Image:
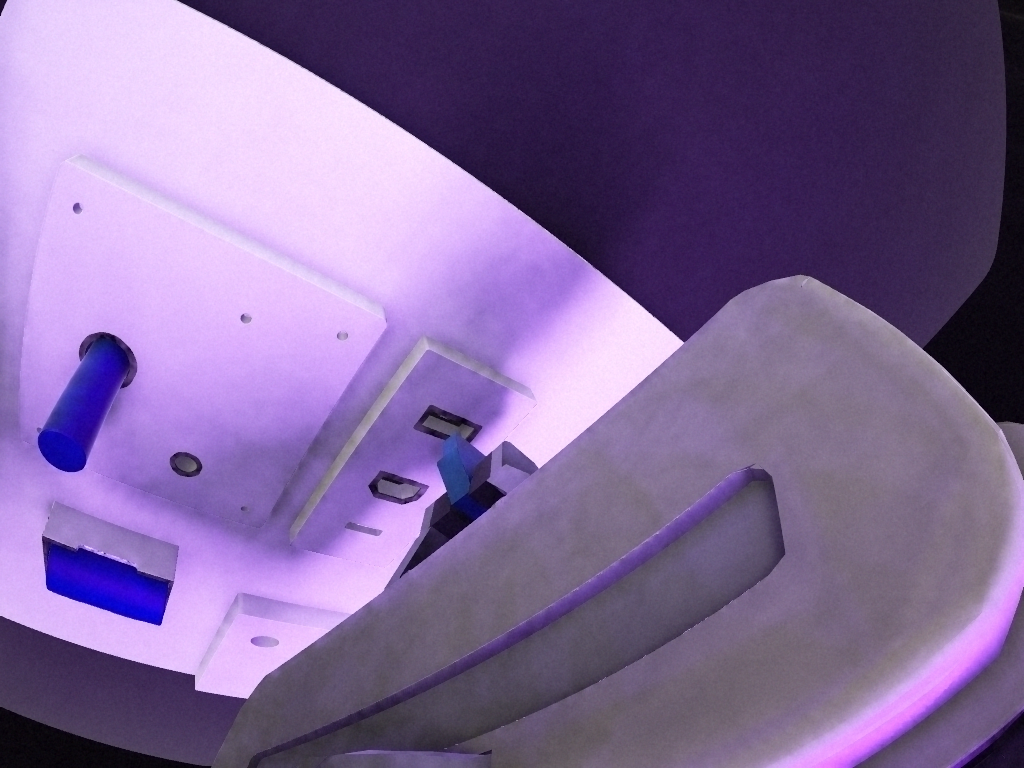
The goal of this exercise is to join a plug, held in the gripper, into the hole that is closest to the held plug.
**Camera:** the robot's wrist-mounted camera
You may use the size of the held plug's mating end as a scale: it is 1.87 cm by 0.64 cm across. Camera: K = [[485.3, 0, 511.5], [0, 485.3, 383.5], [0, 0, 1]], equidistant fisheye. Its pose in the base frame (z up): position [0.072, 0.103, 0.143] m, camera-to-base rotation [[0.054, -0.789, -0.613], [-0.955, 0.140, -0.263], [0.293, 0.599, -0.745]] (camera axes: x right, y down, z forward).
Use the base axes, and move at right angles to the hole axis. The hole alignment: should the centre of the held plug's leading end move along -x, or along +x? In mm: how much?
+x, 2 mm

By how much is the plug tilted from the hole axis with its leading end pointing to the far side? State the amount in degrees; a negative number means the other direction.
11

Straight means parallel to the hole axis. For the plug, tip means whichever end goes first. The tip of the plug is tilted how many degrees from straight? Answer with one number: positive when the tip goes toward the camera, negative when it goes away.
-11°

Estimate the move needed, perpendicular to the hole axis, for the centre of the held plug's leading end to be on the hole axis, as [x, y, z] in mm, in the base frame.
[1.6, 4.2, 0.0]

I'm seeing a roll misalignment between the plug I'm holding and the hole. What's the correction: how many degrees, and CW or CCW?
11° CCW

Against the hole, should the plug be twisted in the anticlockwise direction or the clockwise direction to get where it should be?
anticlockwise

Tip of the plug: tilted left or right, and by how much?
Right by 8°

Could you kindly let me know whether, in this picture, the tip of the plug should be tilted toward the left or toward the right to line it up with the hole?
The tip should be tilted toward the left.

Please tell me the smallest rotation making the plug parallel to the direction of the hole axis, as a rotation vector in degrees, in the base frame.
[10, -9, 0]

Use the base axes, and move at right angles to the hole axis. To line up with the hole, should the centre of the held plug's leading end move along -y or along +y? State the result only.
+y

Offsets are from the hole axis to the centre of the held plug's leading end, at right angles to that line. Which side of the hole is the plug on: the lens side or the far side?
the far side

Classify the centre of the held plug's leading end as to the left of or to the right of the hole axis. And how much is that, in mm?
right, 4 mm

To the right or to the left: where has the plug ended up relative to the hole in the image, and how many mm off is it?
To the right, 4 mm

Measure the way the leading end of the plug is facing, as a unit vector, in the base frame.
[-0.16, -0.17, -0.97]
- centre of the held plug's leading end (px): (468, 452)
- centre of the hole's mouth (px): (448, 427)
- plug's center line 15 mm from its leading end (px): (470, 480)
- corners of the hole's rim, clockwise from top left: (432, 411), (475, 429), (464, 442), (421, 425)
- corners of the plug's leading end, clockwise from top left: (442, 442), (455, 431), (492, 461), (479, 471)
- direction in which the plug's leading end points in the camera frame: [-0.13, -0.48, 0.87]
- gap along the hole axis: 12 mm
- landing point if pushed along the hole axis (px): (460, 428)
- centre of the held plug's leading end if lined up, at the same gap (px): (456, 451)
